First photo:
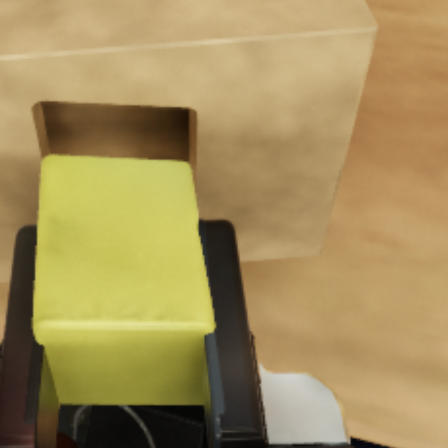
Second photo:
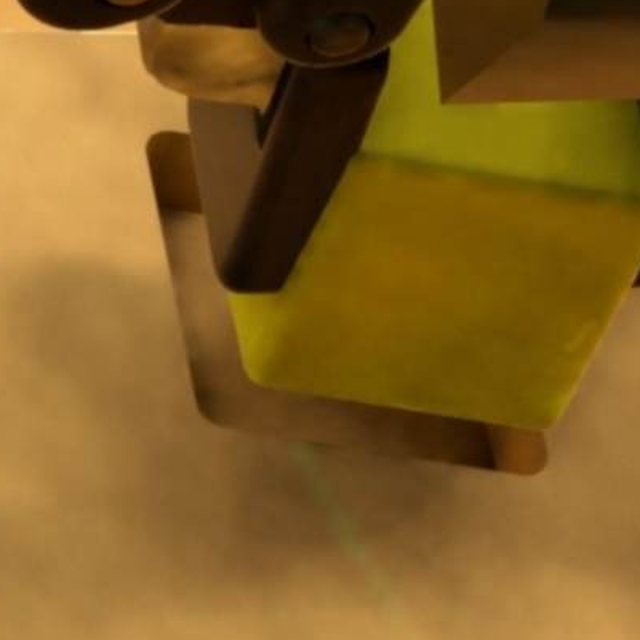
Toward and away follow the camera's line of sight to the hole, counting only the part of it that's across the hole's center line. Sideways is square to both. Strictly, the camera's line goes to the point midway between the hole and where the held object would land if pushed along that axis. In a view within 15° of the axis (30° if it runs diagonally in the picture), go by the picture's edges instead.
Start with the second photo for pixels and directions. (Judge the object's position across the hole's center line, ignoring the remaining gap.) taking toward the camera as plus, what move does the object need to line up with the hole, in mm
-3.1 mm

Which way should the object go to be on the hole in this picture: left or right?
left

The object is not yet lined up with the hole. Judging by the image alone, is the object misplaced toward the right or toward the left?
Toward the right
